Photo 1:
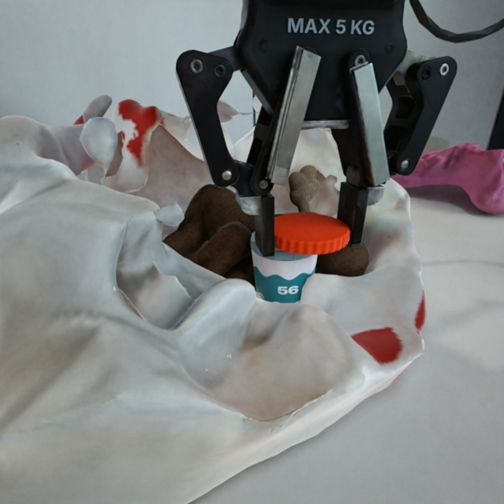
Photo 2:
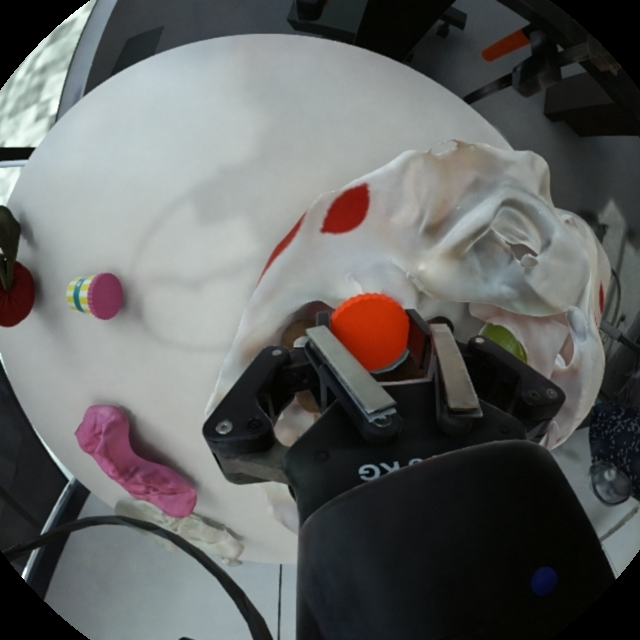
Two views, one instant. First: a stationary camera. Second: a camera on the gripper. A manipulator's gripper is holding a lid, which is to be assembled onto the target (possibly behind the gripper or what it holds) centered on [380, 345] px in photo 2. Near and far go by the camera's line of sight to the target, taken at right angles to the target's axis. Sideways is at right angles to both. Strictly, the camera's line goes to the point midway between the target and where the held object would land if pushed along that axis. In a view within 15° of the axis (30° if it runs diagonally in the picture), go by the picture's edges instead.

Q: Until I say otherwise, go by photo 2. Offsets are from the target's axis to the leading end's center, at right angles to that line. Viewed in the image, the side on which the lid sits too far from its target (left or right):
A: Left
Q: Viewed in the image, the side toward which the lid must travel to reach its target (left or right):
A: Right
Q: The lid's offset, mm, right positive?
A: -3.4 mm
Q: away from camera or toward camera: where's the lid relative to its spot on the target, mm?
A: toward camera, 16.1 mm
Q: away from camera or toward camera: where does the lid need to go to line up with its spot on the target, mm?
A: away from camera, 16.1 mm
